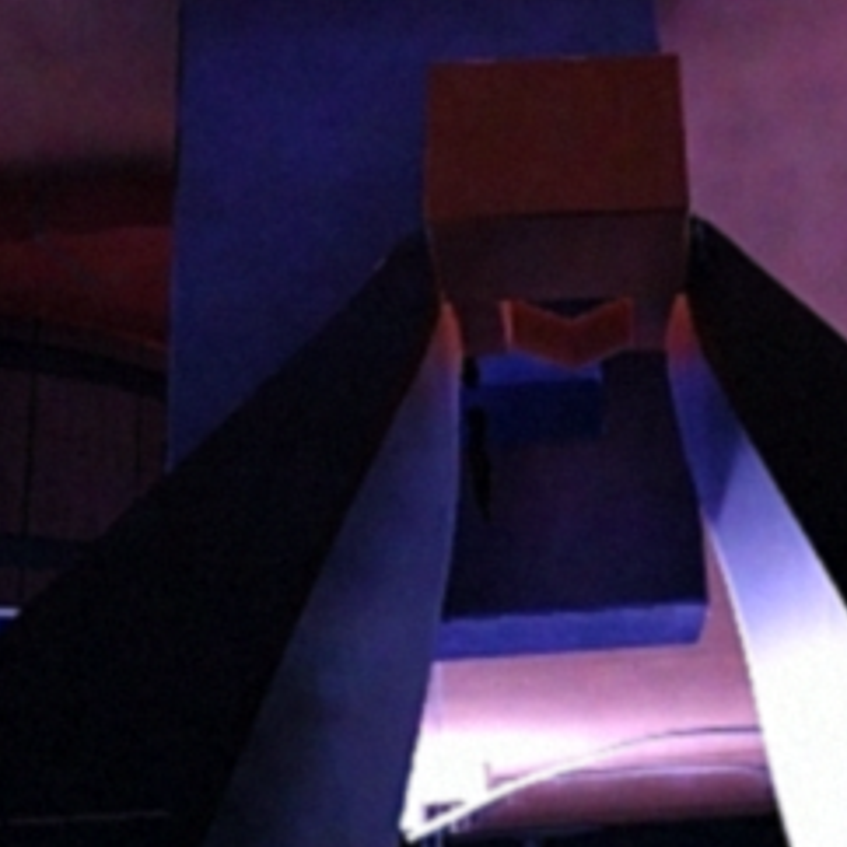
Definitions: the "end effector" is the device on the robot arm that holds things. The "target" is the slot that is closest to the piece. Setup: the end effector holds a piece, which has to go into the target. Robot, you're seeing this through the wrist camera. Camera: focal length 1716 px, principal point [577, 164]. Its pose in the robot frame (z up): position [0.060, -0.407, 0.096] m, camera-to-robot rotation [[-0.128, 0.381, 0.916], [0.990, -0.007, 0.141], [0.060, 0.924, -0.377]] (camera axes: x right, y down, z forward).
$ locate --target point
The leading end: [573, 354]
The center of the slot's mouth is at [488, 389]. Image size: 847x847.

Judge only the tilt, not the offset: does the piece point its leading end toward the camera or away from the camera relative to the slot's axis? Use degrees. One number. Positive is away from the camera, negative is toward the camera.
-8.5
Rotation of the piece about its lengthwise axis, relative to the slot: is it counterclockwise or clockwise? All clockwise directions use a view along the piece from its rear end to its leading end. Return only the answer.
clockwise
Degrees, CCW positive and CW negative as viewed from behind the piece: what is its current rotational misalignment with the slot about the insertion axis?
-2.0°
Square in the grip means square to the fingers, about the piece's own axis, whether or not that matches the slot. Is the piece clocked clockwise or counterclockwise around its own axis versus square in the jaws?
clockwise
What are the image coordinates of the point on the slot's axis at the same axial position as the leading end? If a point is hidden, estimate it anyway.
[479, 362]
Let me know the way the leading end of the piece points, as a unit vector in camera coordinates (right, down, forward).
[0.03, 0.51, 0.86]
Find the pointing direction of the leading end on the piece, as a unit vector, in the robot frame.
[0.98, 0.15, 0.15]
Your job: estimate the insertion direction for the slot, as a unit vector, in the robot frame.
[0.99, 0.16, 0.00]
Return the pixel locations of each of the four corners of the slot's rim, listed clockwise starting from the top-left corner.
[374, 343], [597, 328], [604, 437], [376, 452]
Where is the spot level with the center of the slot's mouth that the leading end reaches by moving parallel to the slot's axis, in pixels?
[576, 382]
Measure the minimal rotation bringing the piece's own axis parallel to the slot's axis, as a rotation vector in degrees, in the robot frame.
[-1, 8, 0]
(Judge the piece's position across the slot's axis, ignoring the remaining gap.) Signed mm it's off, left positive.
-8.8 mm
